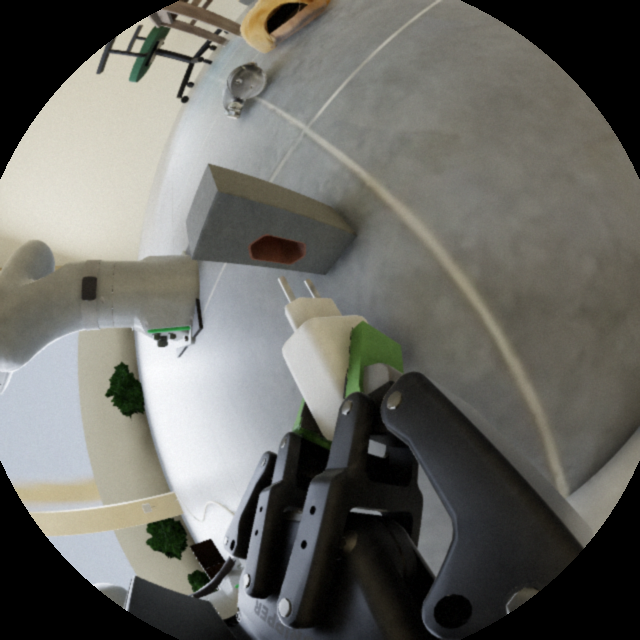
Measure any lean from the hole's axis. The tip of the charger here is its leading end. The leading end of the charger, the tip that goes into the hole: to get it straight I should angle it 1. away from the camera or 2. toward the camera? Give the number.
1

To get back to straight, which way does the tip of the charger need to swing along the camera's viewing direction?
Away from the camera

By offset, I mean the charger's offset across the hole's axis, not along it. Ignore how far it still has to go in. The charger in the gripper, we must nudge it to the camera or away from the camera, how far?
To the camera, 13.6 mm.

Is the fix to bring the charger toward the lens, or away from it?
Toward the lens, 13.6 mm.
